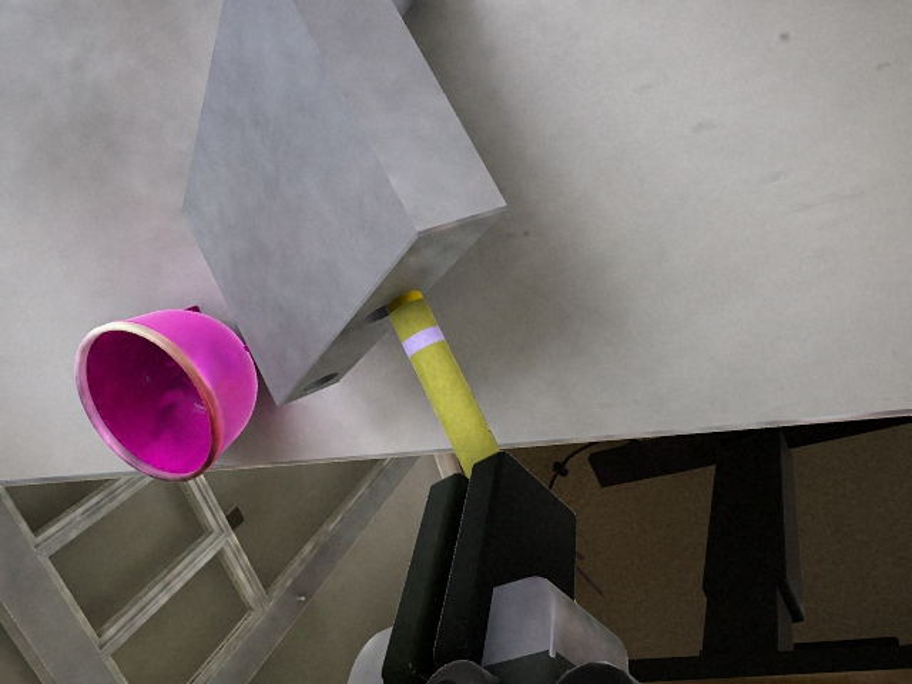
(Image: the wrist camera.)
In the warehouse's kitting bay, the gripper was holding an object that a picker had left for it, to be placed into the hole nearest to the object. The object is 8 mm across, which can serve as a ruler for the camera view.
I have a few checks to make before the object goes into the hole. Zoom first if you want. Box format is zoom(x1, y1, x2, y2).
zoom(300, 270, 500, 470)
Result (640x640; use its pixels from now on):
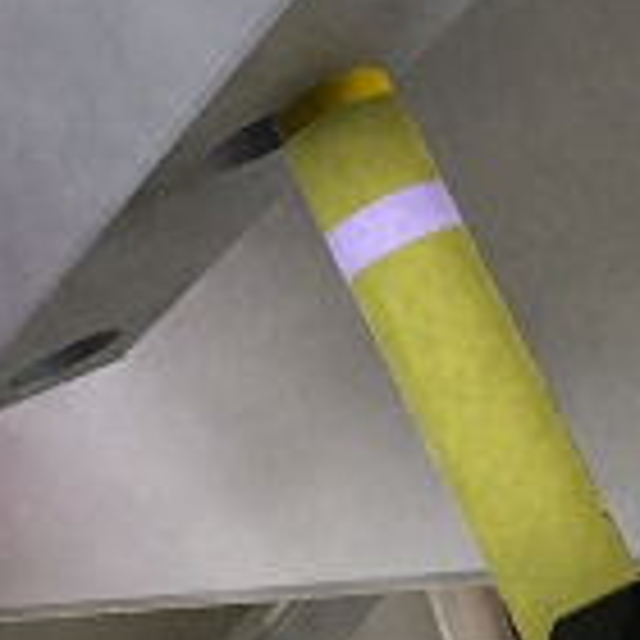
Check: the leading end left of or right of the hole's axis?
right
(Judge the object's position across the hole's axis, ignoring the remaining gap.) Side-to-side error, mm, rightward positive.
4 mm
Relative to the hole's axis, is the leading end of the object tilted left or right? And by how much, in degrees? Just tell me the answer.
right, 2°
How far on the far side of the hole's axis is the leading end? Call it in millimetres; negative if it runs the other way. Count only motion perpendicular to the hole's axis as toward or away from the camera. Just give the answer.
-5
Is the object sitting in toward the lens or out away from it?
in
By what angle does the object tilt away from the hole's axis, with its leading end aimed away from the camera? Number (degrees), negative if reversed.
2
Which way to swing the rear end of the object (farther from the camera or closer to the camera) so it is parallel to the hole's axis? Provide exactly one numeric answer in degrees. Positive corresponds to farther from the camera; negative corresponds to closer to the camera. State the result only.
2
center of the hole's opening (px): (270, 133)
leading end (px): (326, 94)
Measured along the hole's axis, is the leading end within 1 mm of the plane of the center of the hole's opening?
yes
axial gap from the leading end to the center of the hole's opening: 1 mm
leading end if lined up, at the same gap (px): (274, 140)
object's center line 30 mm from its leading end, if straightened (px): (558, 529)
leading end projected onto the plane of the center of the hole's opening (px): (323, 87)
